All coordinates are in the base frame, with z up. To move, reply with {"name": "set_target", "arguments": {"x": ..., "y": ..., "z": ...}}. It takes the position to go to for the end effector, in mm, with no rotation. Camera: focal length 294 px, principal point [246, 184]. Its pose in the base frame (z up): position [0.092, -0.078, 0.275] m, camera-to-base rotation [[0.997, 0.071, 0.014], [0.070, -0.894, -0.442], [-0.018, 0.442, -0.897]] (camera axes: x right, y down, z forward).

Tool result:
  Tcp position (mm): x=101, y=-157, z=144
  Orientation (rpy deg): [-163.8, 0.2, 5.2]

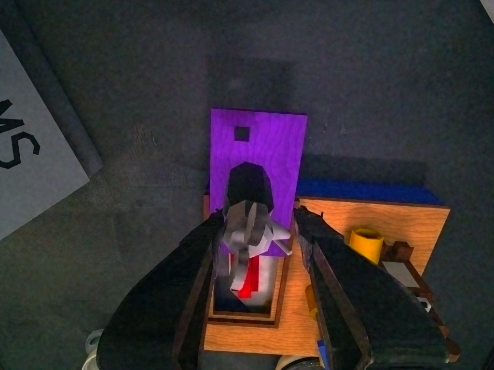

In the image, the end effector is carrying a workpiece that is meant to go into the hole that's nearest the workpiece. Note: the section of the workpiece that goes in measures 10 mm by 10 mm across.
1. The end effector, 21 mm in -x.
{"name": "set_target", "arguments": {"x": 80, "y": -157, "z": 144}}
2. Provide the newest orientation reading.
[-163.8, 0.2, 5.2]
